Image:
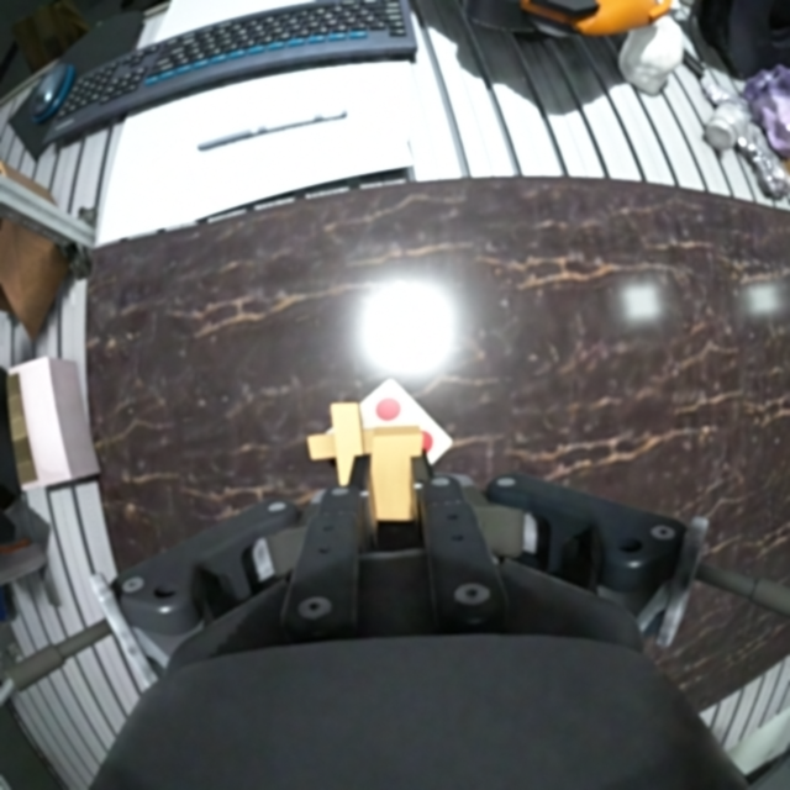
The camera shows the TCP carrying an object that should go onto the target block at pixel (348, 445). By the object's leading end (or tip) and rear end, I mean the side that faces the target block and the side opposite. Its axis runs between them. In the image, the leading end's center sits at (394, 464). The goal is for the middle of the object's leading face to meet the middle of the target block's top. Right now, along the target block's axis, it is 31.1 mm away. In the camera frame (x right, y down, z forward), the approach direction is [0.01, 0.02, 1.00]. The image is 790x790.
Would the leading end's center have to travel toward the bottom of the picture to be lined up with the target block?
No
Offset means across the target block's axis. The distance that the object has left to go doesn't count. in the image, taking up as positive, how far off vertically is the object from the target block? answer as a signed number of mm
-4.4 mm
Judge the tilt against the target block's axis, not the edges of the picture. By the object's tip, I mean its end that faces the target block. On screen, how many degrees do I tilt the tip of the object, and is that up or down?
14°, down
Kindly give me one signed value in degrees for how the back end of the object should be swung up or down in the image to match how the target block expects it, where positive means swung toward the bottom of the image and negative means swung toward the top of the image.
-14°
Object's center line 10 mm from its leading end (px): (394, 474)
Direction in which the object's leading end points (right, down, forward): [0.00, -0.22, 0.98]
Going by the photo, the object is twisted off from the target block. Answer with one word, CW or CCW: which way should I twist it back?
CCW
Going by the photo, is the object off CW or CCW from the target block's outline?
It's off 10° CW.
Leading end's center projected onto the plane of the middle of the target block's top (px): (395, 455)
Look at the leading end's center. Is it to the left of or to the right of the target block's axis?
Right
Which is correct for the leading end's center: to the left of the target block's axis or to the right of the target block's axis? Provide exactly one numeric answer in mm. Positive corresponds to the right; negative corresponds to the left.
22.8
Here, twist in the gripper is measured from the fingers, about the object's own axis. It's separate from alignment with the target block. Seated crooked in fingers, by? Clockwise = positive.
+10°
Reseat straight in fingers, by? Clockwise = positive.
-10°
